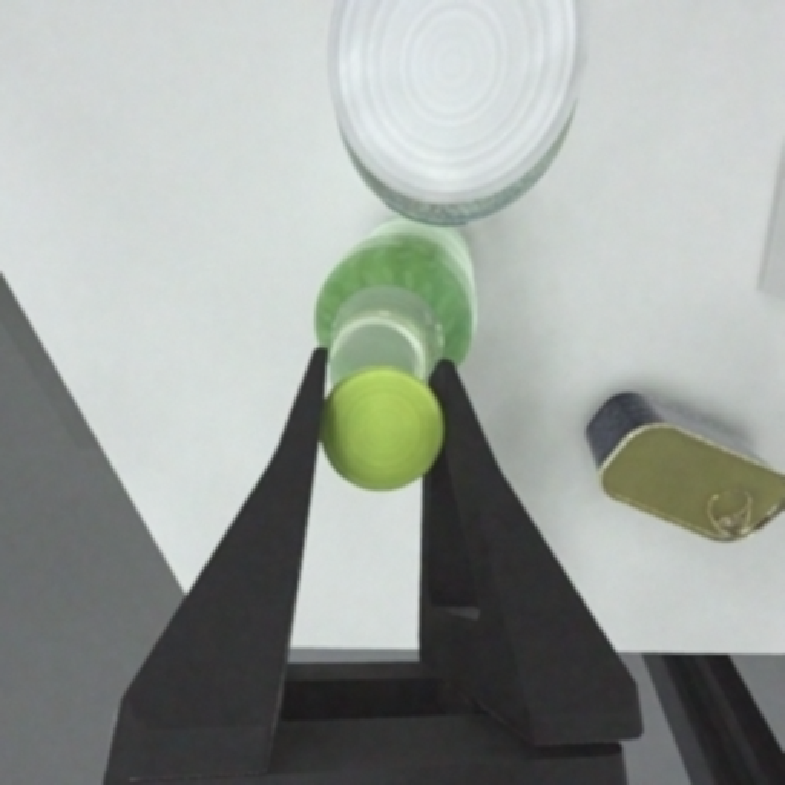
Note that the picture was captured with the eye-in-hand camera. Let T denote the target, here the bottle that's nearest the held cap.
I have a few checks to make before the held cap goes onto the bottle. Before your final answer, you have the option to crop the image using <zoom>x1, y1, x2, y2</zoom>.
<zoom>300, 290, 520, 510</zoom>
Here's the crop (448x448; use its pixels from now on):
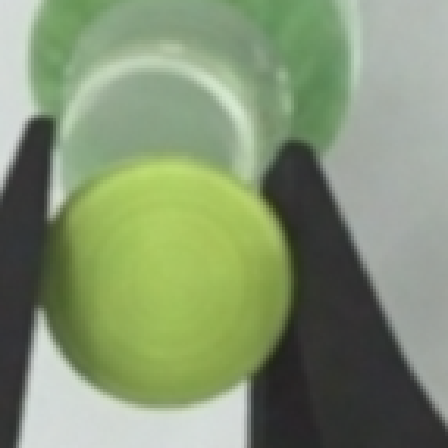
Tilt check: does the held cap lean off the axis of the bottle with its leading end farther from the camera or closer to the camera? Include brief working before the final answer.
Leading end at [158, 274]
10 mm back along its center line: [168, 282]
If it were straight, that would be at [145, 319]
The difference has a component of 35.7 px closer to the camera
At about 7.08 px/mm, that's 35.7 / 7.08 = 5.0 mm
Its back end leans asin(5.0 / 10) = 30° that way, so its leading end points farther from the camera
Answer: Farther
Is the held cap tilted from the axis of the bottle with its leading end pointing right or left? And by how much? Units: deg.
6 degrees left
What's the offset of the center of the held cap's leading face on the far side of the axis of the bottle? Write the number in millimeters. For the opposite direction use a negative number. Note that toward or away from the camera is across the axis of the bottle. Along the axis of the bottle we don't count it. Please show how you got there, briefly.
Leading end at [158, 274], bottle at [144, 178]
Gap along the axis ≈ 19.1 mm
Pushed straight on, it lands at [178, 206]
Its miss has a component of 15.2 px farther from the camera
Scale that way ≈ 6.07 px/mm
Offset = 15.2 / 6.07 = 2.5 mm
Answer: 2.5
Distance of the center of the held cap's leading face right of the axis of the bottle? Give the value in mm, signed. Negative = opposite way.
5.9
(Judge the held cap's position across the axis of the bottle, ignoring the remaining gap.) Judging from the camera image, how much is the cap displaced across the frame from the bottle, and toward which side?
5.9 mm toward the right
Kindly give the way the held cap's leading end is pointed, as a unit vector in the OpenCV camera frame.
[-0.15, -0.01, 0.99]
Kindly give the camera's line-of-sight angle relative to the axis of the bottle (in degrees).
28
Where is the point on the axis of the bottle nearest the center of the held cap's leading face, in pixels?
[119, 244]
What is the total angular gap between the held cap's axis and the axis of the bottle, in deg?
31
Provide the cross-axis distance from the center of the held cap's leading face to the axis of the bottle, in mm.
6.4
